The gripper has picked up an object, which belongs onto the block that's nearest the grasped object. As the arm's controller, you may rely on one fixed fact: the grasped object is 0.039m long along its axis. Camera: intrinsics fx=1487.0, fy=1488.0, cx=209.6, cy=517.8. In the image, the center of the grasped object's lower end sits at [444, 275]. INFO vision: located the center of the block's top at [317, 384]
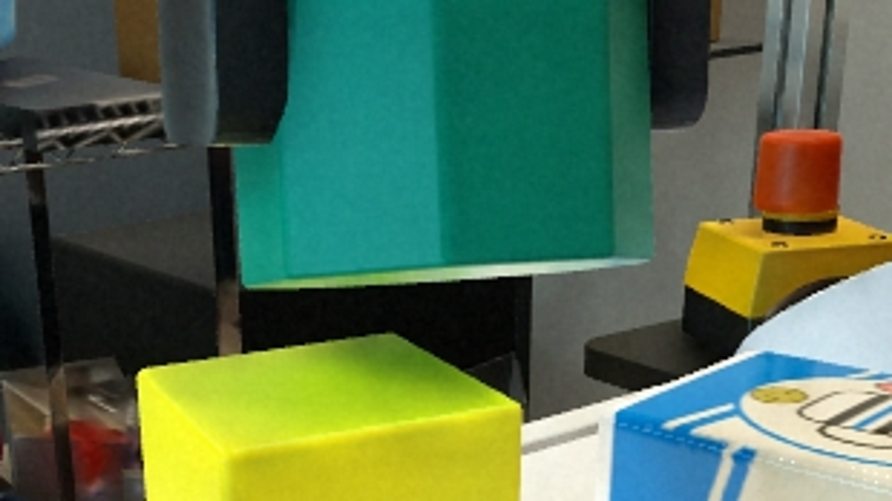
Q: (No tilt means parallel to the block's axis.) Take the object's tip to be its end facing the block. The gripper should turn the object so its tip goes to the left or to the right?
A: So the tip goes to the left.
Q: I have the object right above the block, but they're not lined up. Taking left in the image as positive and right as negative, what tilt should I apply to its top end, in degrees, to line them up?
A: -2°
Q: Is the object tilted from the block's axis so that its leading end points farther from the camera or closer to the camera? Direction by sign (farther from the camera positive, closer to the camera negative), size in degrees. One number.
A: -15
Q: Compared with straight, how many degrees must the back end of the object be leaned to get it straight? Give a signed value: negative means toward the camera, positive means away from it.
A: -15°
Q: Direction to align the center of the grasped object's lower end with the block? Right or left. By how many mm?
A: left, 12.6 mm
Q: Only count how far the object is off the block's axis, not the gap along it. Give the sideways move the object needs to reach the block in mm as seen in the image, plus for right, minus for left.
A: -12.6 mm
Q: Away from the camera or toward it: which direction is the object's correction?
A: Toward the camera.
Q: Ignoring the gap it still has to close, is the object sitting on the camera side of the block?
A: No
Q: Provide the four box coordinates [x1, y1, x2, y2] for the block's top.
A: [131, 329, 528, 453]
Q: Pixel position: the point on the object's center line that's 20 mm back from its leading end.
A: [436, 67]
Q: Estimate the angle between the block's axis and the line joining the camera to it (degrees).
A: 73°
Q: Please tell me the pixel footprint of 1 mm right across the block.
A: 10.2
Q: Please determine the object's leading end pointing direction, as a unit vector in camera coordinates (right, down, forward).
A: [0.06, 0.99, 0.12]
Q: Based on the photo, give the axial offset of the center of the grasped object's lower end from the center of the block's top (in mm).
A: 8.8 mm
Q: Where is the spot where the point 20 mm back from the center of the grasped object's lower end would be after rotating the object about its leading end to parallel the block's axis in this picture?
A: [444, 65]
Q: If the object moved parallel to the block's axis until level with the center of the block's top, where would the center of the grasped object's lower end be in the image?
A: [444, 361]
